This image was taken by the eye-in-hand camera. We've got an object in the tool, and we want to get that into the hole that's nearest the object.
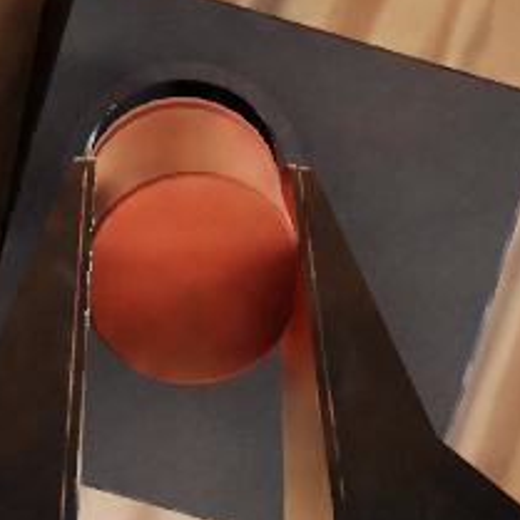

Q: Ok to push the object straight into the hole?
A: No. Tilt the object's back end 10 degrees up in the image, pivoting on its leading end. Then slide it straight in.
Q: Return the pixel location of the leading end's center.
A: (181, 192)
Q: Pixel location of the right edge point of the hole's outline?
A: (288, 184)
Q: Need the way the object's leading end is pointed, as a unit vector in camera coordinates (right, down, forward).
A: [-0.03, -0.24, 0.97]
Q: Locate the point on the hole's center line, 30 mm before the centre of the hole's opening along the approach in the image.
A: (186, 224)
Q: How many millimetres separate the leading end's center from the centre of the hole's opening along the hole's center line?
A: Can't tell exactly from nearly end-on: roughly 0 to 11 mm. A side view would settle it.
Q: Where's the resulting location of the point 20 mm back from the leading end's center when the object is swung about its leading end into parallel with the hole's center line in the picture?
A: (182, 221)
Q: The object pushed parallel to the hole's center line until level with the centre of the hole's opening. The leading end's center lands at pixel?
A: (180, 183)
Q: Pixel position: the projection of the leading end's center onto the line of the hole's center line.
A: (184, 193)
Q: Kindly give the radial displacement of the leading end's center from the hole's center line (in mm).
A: 0.3 mm
